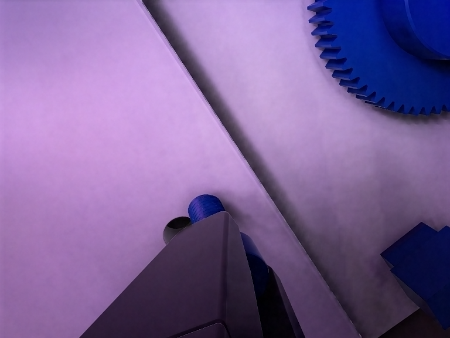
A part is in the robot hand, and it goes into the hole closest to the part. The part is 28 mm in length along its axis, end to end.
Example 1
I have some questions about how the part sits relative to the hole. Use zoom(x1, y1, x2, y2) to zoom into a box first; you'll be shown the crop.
zoom(140, 130, 290, 280)
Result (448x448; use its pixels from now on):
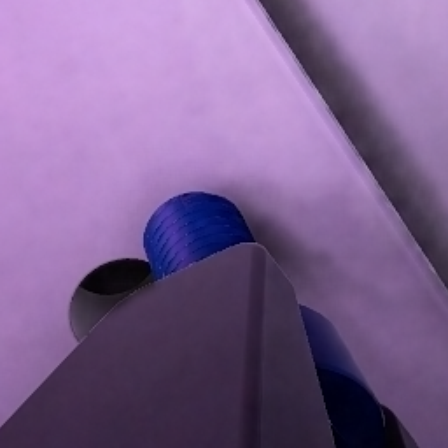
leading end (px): [194, 234]
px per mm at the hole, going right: 12.4
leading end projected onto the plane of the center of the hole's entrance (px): [189, 224]
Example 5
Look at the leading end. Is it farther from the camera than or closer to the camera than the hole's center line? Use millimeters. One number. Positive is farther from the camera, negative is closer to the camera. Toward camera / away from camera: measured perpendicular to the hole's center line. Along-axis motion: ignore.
-5.3
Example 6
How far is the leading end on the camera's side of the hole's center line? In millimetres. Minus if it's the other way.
5.3
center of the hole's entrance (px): [126, 312]
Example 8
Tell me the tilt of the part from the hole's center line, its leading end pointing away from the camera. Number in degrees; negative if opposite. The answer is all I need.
-7
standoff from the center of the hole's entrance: 2.3 mm
